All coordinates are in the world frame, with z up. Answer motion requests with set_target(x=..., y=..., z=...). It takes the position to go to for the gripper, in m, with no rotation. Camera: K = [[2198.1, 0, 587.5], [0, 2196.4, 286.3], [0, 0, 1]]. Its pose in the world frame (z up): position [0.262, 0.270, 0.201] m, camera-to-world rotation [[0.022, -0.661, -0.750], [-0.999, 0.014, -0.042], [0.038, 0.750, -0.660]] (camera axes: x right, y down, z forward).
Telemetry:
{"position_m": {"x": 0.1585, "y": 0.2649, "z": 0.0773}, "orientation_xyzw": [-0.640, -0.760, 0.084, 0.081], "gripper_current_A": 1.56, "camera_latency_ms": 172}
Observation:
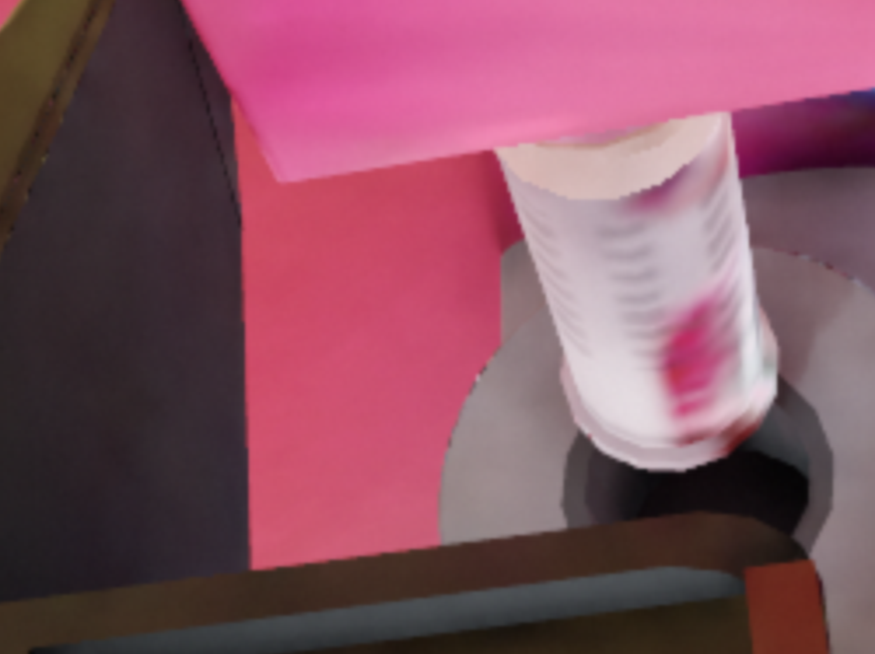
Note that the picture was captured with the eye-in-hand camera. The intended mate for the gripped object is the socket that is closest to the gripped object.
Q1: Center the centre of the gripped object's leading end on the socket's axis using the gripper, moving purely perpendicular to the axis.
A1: set_target(x=0.1558, y=0.2633, z=0.0888)
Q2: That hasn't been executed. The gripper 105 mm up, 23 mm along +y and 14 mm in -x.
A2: set_target(x=0.1445, y=0.2879, z=0.1823)
